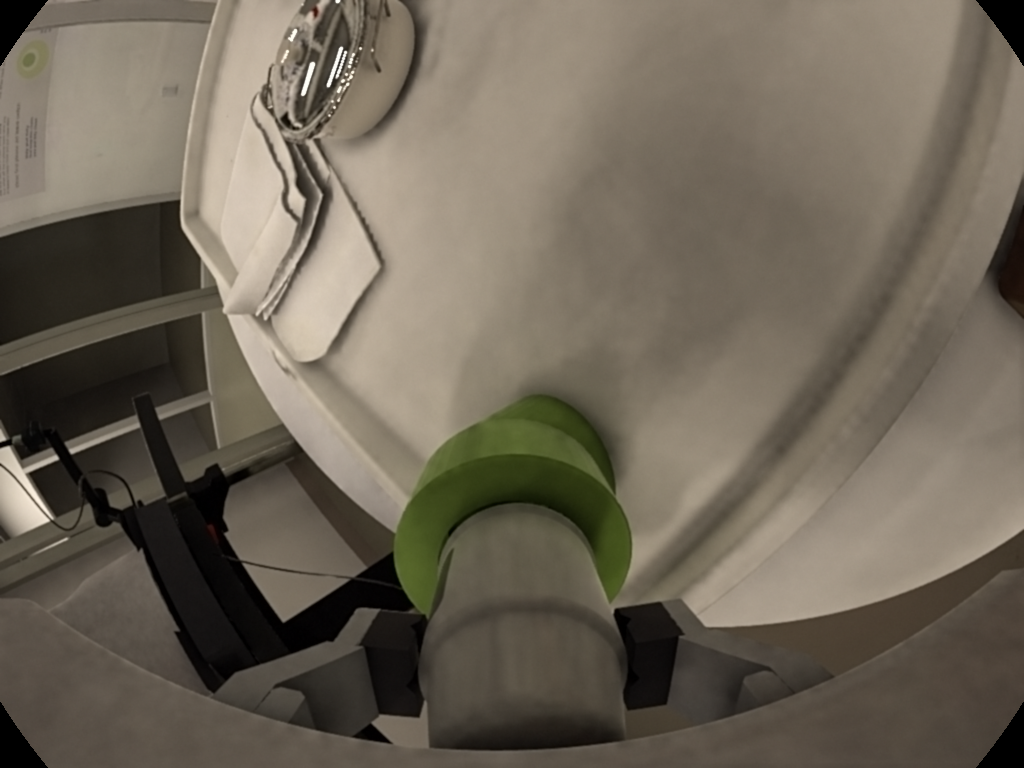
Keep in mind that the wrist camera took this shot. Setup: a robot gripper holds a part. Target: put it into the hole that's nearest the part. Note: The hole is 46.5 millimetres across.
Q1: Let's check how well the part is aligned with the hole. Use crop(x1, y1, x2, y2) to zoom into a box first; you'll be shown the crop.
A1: crop(260, 358, 670, 768)
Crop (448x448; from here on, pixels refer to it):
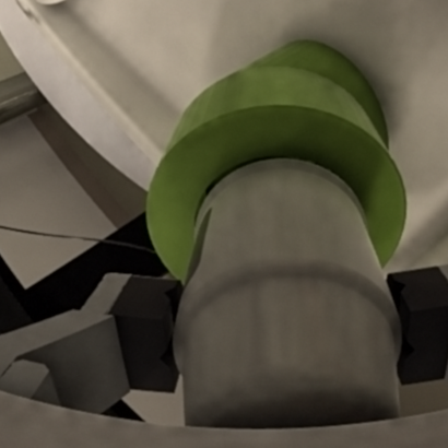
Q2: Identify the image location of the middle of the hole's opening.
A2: (277, 228)
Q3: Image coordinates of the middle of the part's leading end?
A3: (281, 238)
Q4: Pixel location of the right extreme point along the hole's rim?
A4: (359, 221)
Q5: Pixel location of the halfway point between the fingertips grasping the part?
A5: (285, 304)
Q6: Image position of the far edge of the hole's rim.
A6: (280, 286)
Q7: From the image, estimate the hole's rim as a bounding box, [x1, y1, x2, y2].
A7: [194, 155, 359, 286]
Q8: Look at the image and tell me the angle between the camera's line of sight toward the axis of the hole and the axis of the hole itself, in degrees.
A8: 35.8°
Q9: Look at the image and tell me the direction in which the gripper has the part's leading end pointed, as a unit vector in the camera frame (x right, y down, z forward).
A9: [-0.01, 0.03, 1.00]
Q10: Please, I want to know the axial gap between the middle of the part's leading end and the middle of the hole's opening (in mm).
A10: 6.9 mm
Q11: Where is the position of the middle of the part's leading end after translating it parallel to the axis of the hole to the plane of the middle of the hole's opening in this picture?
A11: (280, 224)
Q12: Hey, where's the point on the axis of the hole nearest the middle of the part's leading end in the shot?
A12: (278, 242)
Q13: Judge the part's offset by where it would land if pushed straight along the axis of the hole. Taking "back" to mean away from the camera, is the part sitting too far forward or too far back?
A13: too far forward
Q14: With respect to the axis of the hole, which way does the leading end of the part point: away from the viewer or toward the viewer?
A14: away
